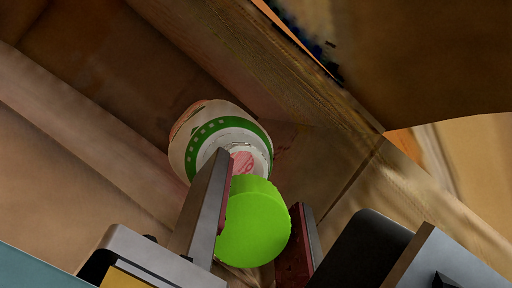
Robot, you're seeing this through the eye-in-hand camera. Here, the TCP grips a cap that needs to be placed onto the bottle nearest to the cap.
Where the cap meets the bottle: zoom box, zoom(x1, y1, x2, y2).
zoom(130, 108, 310, 288)
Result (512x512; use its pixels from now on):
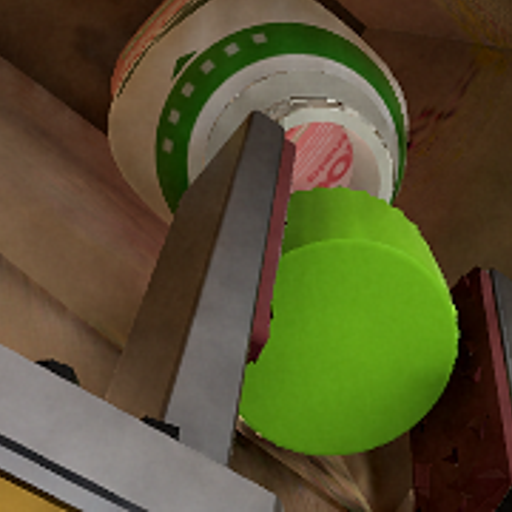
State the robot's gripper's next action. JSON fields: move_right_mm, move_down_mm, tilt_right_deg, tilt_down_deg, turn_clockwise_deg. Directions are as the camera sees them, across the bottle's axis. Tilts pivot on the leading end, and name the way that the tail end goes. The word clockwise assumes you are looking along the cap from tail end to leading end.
{"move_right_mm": 3.8, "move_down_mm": -10.4, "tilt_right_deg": 5, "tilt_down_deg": -8, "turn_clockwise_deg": 0}
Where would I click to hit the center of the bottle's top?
[318, 184]
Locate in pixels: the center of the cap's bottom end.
[324, 293]
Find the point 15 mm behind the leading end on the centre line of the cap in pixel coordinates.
[338, 346]
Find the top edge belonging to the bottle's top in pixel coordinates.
[318, 107]
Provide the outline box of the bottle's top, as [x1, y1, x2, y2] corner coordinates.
[242, 108, 391, 259]
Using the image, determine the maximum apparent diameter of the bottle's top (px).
154 px
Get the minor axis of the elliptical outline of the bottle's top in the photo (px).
145 px
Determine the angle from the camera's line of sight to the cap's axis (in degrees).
27°
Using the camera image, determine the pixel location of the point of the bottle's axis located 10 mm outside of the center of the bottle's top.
[331, 197]
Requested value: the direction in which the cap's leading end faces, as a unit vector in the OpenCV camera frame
[-0.15, -0.25, 0.96]
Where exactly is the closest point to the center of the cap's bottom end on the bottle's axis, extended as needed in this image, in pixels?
[351, 218]
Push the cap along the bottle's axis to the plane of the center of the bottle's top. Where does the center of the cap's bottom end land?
[295, 249]
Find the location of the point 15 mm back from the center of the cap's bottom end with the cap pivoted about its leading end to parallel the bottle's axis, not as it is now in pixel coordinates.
[348, 330]
